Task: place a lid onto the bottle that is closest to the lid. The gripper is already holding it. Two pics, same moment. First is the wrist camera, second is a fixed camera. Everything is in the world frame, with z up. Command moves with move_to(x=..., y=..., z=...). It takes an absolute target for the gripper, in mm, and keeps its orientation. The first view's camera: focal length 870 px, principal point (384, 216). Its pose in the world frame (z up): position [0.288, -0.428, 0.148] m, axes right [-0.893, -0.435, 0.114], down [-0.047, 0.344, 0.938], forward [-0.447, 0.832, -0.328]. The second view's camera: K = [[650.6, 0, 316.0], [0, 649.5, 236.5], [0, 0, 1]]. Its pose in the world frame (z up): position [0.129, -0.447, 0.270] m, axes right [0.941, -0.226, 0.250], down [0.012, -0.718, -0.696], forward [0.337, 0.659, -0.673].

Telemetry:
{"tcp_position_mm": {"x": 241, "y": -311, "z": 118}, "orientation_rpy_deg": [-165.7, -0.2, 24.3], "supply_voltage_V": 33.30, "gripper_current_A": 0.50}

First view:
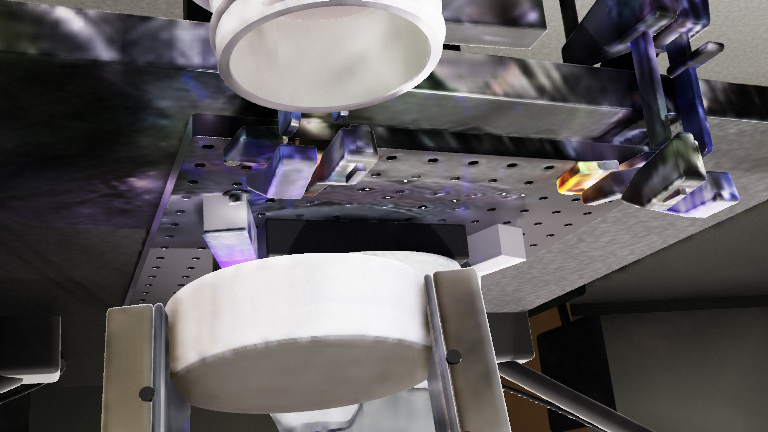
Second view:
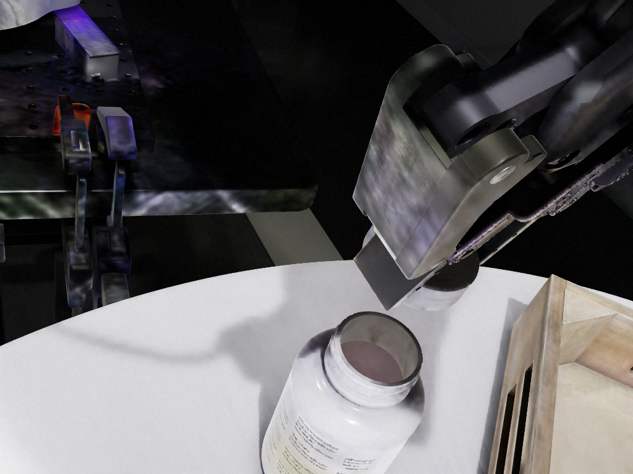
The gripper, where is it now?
{"x": 241, "y": -311, "z": 118}
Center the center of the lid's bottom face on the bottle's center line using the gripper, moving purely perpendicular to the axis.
move_to(x=237, y=-321, z=118)
